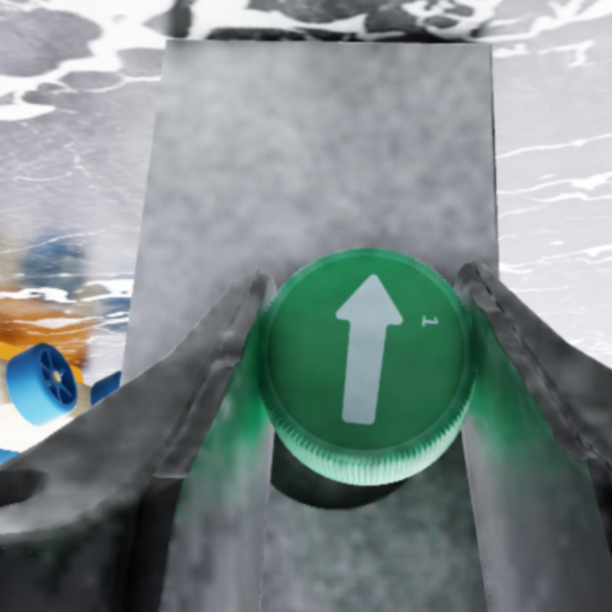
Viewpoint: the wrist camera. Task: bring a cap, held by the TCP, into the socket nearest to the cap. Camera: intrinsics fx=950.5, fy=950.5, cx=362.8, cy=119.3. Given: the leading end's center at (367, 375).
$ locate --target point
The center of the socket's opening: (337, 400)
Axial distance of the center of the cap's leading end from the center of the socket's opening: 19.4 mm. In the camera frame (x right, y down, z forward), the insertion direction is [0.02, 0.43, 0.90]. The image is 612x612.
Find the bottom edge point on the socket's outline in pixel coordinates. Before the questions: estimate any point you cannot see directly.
(336, 509)

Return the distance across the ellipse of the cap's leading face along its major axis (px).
210

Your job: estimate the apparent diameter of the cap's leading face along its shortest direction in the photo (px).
208

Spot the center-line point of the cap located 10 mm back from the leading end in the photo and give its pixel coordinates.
(366, 354)

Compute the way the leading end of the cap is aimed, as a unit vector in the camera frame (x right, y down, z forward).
[0.02, 0.51, 0.86]

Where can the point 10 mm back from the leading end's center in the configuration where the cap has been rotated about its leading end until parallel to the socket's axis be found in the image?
(366, 361)

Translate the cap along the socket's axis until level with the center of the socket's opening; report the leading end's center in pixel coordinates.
(369, 397)

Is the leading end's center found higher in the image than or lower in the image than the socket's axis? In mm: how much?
0.5 mm higher

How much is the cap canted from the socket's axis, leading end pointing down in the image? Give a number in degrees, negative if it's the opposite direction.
5
